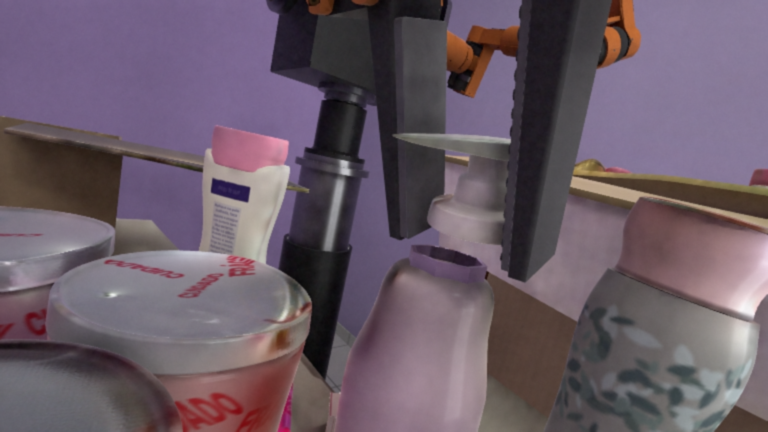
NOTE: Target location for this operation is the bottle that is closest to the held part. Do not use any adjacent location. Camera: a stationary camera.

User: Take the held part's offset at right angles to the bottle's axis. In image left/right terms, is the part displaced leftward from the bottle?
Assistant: No
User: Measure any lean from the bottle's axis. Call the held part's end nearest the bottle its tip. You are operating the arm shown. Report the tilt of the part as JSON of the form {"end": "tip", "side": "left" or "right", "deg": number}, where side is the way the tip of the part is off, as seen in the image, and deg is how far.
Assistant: {"end": "tip", "side": "right", "deg": 5}
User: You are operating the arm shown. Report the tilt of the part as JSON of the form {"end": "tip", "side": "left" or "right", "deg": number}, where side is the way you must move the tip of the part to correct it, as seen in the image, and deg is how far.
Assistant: {"end": "tip", "side": "left", "deg": 5}
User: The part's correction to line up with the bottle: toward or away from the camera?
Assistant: Away
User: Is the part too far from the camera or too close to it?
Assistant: Too close to the camera, by 5.0 mm.
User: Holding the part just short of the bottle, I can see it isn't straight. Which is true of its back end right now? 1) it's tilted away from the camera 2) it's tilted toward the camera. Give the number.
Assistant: 2
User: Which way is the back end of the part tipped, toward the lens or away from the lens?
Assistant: Toward the lens
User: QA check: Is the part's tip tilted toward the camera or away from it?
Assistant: The tip is tilted 10° away from the camera.
